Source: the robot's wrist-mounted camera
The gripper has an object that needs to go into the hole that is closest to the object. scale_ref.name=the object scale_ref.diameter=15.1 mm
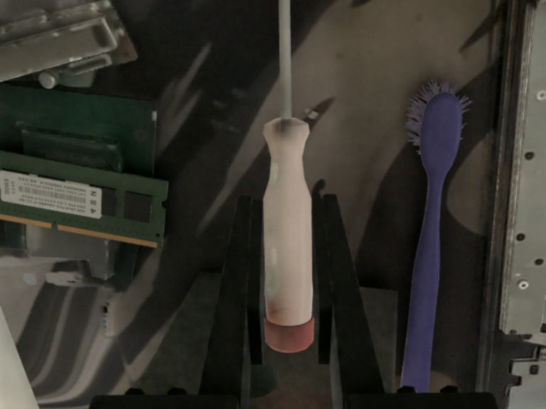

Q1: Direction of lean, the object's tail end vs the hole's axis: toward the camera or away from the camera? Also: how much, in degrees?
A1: 15° away
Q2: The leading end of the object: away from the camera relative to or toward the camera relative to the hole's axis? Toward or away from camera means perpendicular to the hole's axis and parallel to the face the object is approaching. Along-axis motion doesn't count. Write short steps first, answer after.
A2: Leading end at [289, 343], hole at [252, 378]
Gap along the axis ≈ 17.3 mm
Pushed straight in, it lands at [290, 385]
Its miss has a component of 8.5 px toward the camera
Scale that way ≈ 2.27 px/mm
Offset = 8.5 / 2.27 = 3.7 mm
=> Toward
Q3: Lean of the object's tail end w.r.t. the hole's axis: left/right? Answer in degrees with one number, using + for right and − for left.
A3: 1
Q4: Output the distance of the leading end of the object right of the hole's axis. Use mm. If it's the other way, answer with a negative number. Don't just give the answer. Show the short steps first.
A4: Leading end at [289, 343], hole at [252, 378]
Gap along the axis ≈ 17.3 mm
Pushed straight in, it lands at [290, 385]
Its miss has a component of 37.0 px right
Scale that way ≈ 3.1 px/mm
Offset = 37.0 / 3.1 = 11.9 mm
=> 11.9
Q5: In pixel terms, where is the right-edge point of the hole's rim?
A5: [279, 377]
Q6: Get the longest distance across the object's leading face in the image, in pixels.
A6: 48
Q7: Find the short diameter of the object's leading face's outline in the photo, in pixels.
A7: 22
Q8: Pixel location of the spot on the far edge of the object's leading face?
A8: [288, 332]
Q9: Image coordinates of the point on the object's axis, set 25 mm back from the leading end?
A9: [288, 266]
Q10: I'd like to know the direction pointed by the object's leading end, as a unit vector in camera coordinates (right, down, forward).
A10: [0.02, 0.97, 0.23]
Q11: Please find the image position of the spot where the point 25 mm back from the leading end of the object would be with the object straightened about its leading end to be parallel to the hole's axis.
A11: [287, 276]
